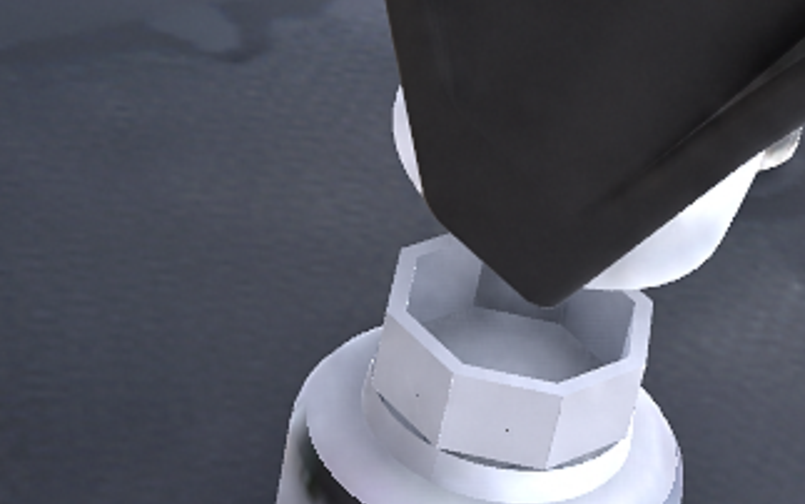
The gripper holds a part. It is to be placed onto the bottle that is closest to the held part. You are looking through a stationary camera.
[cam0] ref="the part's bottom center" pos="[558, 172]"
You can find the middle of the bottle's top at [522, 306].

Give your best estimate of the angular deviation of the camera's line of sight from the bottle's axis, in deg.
54°

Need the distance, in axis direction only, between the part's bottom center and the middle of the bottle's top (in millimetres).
11.6 mm

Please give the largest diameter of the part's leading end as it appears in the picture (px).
352 px

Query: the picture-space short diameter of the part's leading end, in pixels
227 px

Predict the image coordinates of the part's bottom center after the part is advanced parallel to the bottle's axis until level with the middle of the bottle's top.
[529, 290]

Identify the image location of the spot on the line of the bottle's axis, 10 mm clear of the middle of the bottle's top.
[547, 203]

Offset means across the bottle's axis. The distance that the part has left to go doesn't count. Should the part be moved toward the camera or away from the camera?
toward the camera

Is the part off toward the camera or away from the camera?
away from the camera

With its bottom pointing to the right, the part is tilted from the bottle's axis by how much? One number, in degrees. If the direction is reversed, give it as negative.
-9

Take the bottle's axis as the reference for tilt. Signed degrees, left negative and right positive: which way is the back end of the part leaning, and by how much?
+9°

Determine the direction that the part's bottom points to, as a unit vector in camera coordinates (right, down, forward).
[-0.39, 0.68, 0.63]

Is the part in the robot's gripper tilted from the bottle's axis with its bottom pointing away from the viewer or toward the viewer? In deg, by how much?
Away, 8°

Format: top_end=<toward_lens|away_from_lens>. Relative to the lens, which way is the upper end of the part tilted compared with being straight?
top_end=toward_lens

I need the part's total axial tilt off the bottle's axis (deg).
12°
